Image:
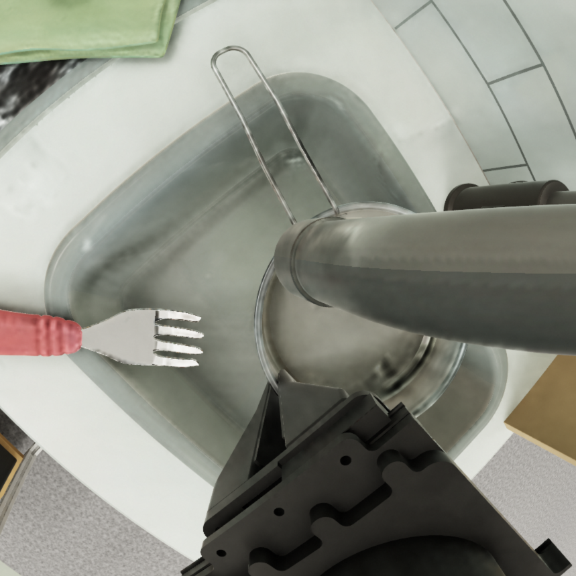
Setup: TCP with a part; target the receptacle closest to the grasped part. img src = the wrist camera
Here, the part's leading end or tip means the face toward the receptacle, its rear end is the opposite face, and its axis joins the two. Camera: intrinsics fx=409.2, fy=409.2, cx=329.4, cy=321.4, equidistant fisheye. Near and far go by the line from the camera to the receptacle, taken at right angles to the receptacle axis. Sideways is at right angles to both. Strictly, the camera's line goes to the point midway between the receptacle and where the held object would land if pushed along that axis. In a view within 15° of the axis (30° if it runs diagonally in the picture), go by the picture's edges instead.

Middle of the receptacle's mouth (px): [332, 351]
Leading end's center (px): [353, 314]
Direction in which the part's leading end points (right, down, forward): [-0.30, -0.16, 0.94]
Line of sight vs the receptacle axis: 27°
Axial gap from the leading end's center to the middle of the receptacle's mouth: 4.9 mm
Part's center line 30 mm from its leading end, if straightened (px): [385, 327]
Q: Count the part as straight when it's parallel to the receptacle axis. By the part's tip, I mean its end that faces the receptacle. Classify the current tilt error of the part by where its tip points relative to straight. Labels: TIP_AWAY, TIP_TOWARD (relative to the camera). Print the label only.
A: TIP_AWAY
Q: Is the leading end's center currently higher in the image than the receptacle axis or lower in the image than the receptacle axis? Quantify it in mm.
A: Higher, 20.4 mm
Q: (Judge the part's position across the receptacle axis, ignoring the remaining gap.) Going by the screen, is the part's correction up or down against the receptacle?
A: The correction is down on the screen.
